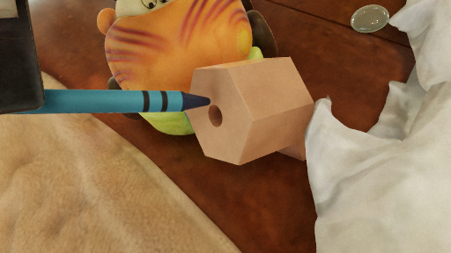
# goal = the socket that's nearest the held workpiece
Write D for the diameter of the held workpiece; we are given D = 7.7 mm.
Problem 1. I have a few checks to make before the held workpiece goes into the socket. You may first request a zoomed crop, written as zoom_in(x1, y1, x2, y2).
zoom_in(110, 50, 250, 190)
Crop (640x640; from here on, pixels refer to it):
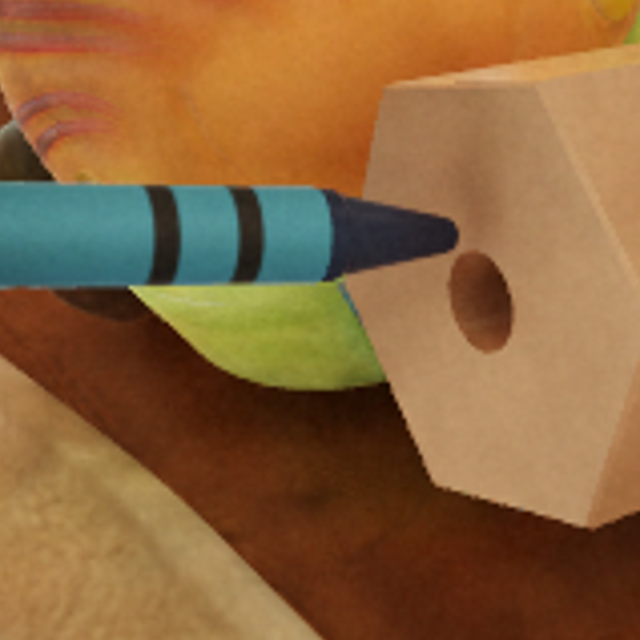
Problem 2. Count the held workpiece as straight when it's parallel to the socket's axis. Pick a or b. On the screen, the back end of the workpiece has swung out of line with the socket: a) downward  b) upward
b
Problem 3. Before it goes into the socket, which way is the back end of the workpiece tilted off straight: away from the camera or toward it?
The back end is tilted 9° away from the camera.
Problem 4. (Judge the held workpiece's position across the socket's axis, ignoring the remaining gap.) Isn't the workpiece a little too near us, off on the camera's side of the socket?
Yes
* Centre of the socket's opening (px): (480, 302)
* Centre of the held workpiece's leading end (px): (455, 235)
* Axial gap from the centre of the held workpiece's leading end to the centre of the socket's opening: 2.2 mm
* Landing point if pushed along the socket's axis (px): (475, 230)
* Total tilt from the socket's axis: 15 degrees
